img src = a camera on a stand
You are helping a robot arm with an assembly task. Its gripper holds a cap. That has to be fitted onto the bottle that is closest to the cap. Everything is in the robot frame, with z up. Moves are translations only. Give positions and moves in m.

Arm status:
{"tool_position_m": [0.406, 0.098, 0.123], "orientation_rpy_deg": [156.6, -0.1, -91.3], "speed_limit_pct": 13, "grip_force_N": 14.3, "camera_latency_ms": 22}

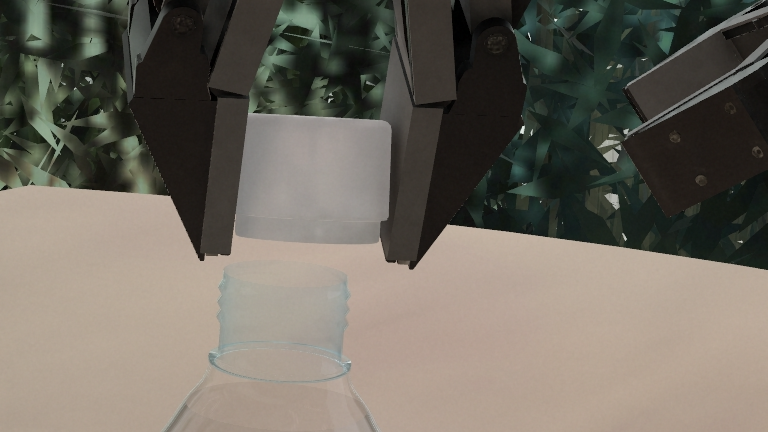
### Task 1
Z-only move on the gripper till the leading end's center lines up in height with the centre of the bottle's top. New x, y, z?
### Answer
[0.406, 0.098, 0.114]
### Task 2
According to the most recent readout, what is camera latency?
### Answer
22 ms
